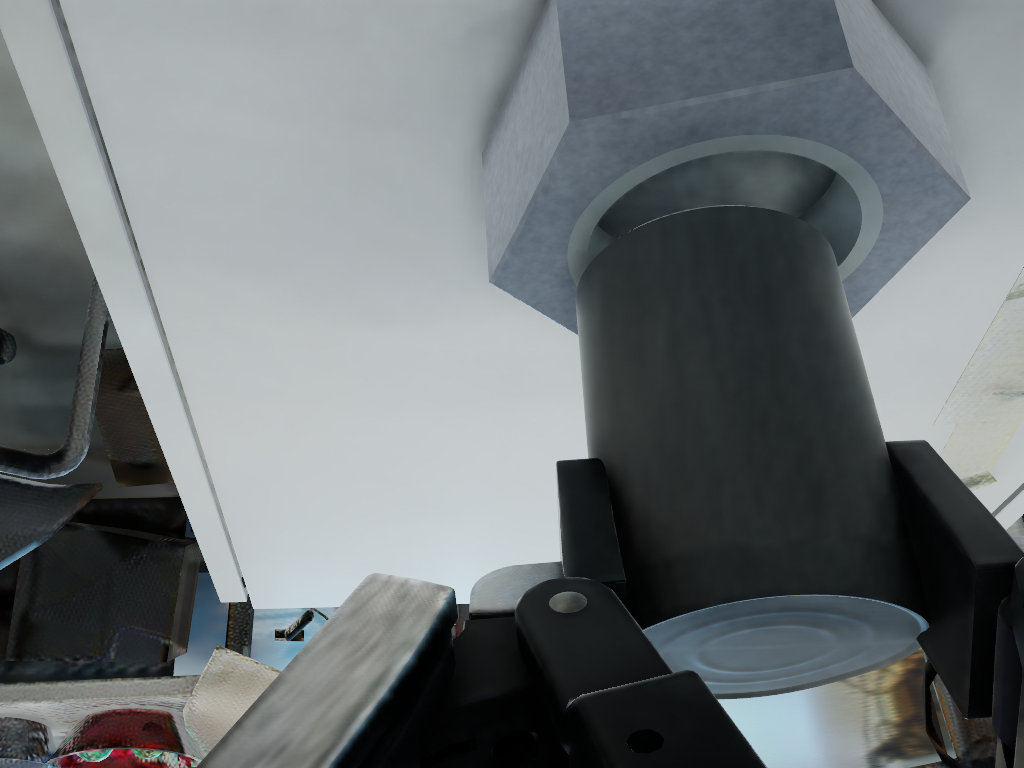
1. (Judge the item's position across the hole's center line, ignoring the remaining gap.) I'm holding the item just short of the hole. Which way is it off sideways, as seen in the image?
Left.

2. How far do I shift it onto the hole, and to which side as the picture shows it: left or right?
4.2 mm to the right

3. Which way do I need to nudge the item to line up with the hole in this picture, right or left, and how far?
Right, 4.2 mm

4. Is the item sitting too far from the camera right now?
Yes

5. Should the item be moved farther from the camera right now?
No

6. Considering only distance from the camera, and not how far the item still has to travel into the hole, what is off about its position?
It is too far from the camera
